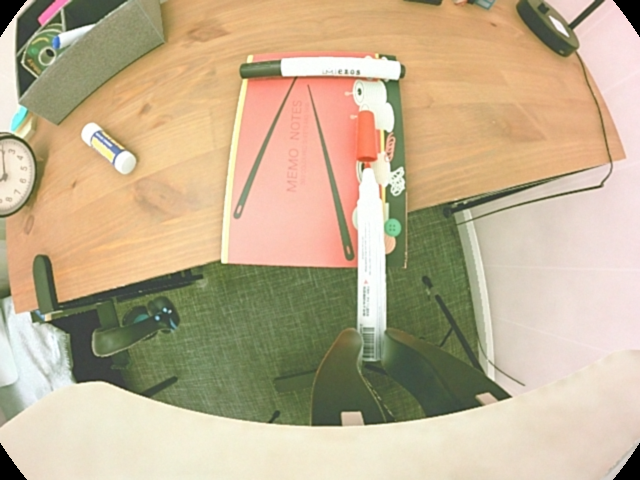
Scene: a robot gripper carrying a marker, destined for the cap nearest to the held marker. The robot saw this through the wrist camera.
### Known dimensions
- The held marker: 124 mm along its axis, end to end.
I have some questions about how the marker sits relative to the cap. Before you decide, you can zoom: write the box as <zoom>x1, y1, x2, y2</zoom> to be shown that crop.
<zoom>310, 140, 410, 240</zoom>
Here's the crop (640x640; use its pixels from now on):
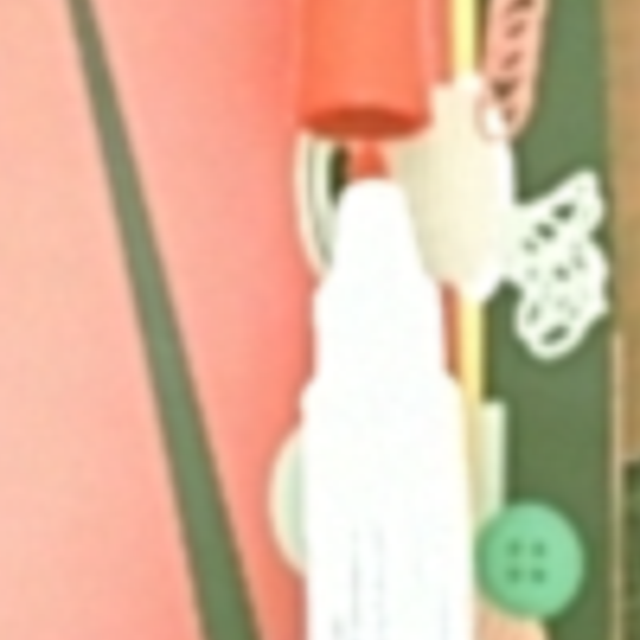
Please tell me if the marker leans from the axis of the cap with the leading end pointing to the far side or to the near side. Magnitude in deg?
15° to the far side
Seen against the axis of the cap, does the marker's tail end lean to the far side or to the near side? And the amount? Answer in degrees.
15° to the near side
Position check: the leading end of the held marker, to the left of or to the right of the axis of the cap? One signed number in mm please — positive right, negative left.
0.5
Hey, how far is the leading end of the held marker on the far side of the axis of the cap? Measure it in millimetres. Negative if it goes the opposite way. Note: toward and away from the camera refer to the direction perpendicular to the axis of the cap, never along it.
1.9
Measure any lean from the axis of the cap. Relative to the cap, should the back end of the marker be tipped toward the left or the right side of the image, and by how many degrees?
Toward the left side, 3 degrees
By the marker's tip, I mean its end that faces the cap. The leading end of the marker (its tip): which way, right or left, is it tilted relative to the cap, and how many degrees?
Left, 3°
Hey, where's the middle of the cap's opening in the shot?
[363, 122]
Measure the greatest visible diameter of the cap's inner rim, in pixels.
115
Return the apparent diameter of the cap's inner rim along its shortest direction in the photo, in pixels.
37
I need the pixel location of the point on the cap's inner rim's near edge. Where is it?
[363, 103]
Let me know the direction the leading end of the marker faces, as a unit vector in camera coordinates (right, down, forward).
[0.03, -0.96, 0.29]
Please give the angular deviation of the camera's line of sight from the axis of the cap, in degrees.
71
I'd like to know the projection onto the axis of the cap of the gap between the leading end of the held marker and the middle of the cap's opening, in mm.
2.7
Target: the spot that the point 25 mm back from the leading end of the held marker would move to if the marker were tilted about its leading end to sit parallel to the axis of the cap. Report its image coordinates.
[368, 380]
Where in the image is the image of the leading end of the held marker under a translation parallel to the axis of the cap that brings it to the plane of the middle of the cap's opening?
[368, 128]
